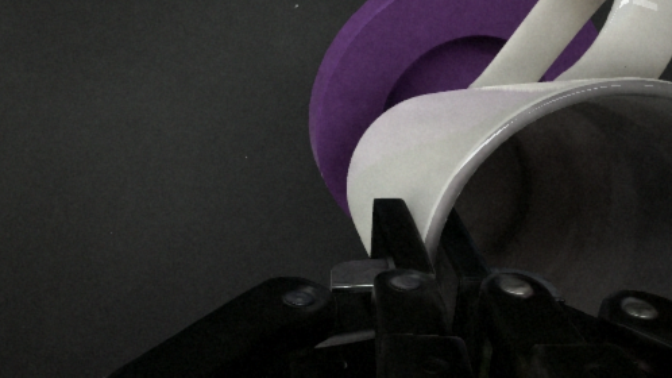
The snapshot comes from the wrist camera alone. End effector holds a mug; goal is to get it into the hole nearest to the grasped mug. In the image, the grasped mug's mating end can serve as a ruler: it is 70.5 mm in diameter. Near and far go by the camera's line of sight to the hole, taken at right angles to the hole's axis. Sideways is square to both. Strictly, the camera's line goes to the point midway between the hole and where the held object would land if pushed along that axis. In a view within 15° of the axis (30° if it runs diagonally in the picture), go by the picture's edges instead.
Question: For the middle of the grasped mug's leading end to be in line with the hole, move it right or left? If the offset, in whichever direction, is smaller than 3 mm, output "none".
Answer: Right
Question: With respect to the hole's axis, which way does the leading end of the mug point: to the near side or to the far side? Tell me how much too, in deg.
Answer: Far side, 17 degrees
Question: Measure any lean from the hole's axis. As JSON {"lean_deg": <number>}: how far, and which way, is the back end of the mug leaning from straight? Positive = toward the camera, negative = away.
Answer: {"lean_deg": 17}
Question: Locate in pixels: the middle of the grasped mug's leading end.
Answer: (437, 184)
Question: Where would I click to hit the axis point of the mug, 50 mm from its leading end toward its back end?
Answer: (485, 211)
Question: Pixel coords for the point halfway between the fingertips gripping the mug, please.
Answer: (406, 242)
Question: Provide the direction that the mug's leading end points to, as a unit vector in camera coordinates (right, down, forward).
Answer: [-0.04, -0.10, 0.99]
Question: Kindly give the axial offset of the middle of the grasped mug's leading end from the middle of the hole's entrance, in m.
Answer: 0.028 m
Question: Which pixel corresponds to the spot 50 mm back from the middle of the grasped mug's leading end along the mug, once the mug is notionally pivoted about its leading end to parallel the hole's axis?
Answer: (497, 257)
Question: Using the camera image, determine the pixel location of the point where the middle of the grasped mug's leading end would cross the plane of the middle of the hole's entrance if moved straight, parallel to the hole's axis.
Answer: (412, 153)
